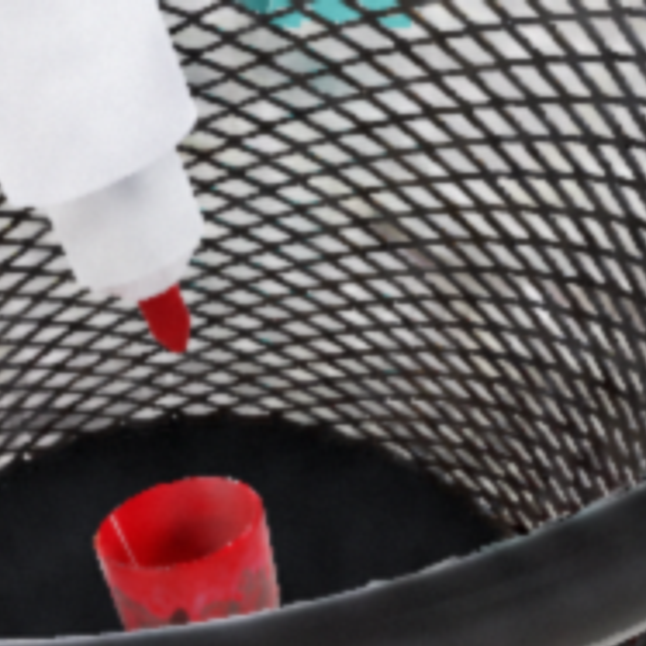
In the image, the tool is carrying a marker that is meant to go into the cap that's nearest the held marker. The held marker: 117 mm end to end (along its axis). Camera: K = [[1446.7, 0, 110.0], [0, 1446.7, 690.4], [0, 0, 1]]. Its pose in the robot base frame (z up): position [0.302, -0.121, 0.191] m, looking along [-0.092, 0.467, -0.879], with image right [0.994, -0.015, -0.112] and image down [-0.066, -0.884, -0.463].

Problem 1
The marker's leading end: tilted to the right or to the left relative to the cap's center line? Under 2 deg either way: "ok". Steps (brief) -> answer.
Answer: Leading end at [181, 352]
20 mm back along its center line: [71, 84]
If it were straight, that would be at [111, 71]
The difference has a component of 42.5 px to the left
At about 15.53 px/mm, that's 42.5 / 15.53 = 2.7 mm
Its rear end leans asin(2.7 / 20) = 8° that way, so its leading end points to the right
Answer: right

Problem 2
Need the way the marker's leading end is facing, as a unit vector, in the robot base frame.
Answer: [0.28, -0.41, -0.87]

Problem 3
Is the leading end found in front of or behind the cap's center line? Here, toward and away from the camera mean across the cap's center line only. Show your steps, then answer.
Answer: Leading end at [181, 352], cap at [177, 521]
Gap along the axis ≈ 15.8 mm
Pushed straight in, it lands at [226, 533]
Its miss has a component of 24.1 px toward the viewer
Scale that way ≈ 6.41 px/mm
Offset = 24.1 / 6.41 = 3.8 mm
Answer: in front

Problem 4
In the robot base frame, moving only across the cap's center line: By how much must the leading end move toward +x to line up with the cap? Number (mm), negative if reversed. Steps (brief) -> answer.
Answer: Move to the right ≈ -3.6 mm, along [0.98, 0.17, 0.09]
Move away from the viewer ≈ 3.8 mm, along [-0.11, 0.90, -0.43]
x: -3.6 × 0.98 + 3.8 × -0.11 = -3.9 mm
Answer: -3.9

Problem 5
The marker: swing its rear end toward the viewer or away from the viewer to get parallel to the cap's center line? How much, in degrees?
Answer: toward, 1 deg

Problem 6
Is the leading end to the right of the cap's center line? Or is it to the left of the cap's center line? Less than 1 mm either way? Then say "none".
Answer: right

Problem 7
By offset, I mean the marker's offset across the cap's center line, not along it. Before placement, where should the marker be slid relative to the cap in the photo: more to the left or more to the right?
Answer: It should be slid more to the left.

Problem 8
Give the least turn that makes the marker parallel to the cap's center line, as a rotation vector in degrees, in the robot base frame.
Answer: [1, 7, -3]

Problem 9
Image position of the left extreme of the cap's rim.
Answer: [102, 542]

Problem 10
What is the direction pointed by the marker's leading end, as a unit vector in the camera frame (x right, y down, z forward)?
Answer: [0.39, 0.74, 0.55]
